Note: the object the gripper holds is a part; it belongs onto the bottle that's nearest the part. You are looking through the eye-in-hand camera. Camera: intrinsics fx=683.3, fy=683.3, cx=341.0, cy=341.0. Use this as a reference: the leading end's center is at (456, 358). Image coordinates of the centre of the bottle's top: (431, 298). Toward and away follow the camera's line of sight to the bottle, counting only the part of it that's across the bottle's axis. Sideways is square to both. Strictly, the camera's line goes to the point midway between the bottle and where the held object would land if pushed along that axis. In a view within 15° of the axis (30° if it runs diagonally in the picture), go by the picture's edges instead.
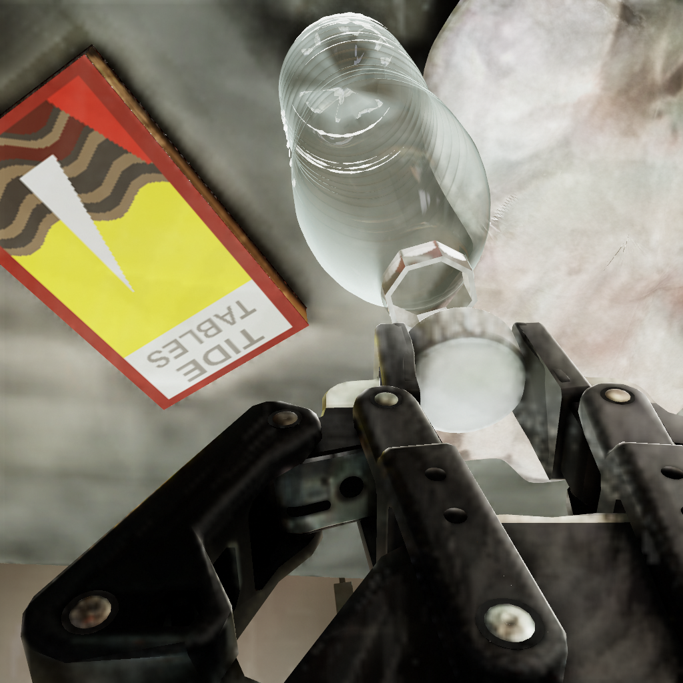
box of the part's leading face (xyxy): [396, 306, 516, 405]
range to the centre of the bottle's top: 17.8 cm
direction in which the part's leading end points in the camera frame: [-0.03, -0.55, 0.84]

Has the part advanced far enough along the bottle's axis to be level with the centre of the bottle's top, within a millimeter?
no
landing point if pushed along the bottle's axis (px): (441, 320)

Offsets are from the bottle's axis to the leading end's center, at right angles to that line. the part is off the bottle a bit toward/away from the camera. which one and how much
away, 8.0 mm

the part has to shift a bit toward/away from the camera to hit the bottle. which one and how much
toward, 8.0 mm

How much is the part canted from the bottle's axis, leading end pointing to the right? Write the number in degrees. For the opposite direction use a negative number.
3

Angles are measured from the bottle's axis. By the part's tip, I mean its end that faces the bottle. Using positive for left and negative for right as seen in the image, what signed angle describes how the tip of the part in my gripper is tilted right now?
-3°

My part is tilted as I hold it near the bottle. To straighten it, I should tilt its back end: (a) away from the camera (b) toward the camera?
a

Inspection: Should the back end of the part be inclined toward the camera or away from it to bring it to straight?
The back end should be inclined 5° away from the camera.
